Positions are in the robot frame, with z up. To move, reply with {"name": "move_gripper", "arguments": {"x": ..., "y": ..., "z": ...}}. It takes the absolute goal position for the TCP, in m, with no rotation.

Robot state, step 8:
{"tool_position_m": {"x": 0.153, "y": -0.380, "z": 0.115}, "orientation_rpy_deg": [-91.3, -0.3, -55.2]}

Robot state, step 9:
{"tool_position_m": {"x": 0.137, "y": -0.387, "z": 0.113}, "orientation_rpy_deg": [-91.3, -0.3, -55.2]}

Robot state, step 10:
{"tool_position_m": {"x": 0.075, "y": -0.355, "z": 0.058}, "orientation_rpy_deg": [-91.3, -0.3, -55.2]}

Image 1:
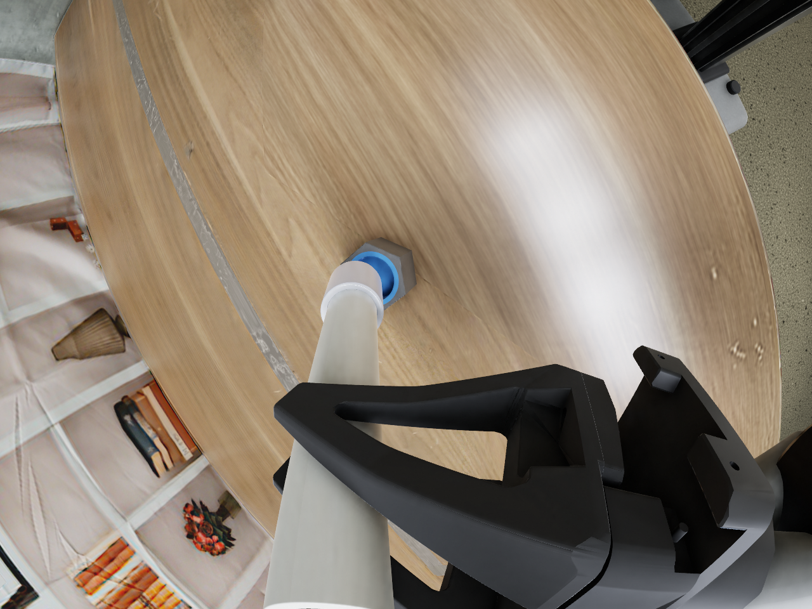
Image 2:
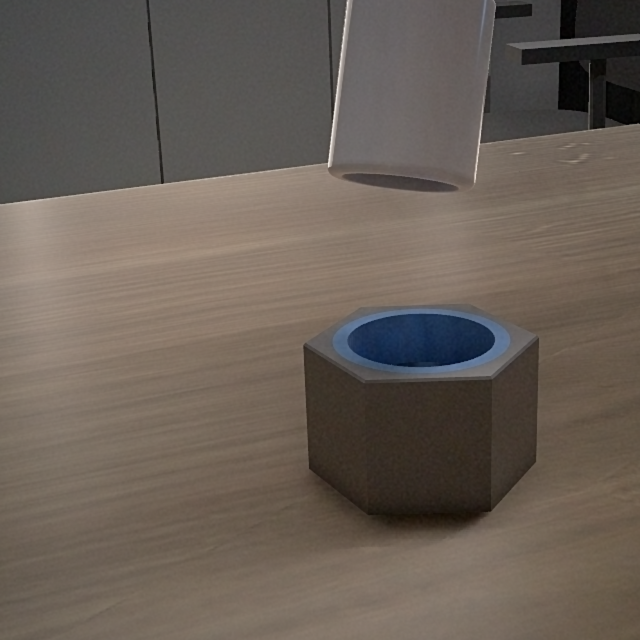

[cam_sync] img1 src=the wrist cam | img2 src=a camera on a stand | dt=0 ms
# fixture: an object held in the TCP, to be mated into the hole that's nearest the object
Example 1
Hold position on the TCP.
{"name": "move_gripper", "arguments": {"x": 0.075, "y": -0.355, "z": 0.058}}
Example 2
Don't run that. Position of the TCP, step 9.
{"x": 0.137, "y": -0.387, "z": 0.113}
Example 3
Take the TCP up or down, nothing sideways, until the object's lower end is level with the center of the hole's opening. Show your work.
Now at {"x": 0.075, "y": -0.355, "z": 0.058}
Move by {"x": 0.000, "y": 0.000, "z": -0.036}
x: 0.075 + 0.000 = 0.075
y: -0.355 + 0.000 = -0.355
z: 0.058 - 0.036 = 0.022
So: {"name": "move_gripper", "arguments": {"x": 0.075, "y": -0.355, "z": 0.022}}
